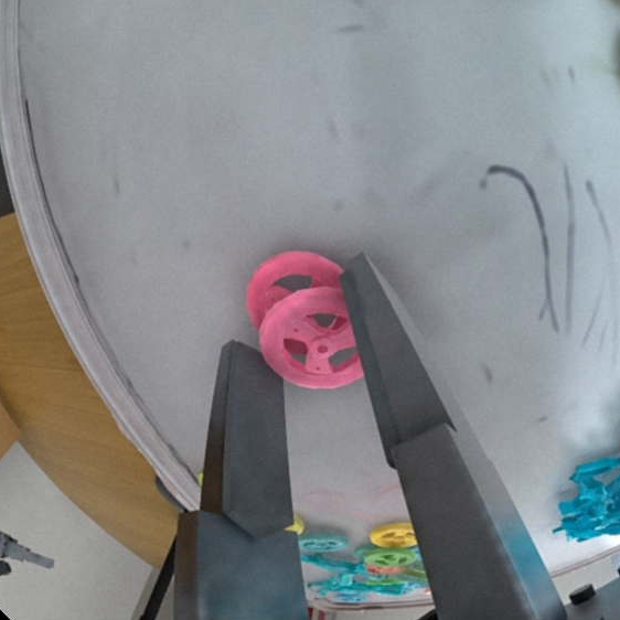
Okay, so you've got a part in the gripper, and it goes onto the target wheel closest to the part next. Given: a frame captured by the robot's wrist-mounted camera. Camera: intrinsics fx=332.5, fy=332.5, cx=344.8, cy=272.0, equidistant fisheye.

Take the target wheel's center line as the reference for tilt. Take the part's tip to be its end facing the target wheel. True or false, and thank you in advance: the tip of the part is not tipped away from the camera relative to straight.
True
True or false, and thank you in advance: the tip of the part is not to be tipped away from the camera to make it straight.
False
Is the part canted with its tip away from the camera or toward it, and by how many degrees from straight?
Tip toward the camera, 3°
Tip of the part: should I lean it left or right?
Right.
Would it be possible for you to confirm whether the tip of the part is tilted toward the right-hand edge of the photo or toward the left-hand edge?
It is tilted toward the left-hand edge.
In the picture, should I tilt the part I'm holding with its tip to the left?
No
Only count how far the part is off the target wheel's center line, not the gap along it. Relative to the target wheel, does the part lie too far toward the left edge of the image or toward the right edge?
It lies too far toward the right edge.
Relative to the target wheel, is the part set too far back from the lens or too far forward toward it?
Too far back from the lens, 2 mm.
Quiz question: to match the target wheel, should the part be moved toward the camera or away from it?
Toward it
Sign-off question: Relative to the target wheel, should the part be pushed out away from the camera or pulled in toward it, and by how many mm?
In toward the camera, 2 mm
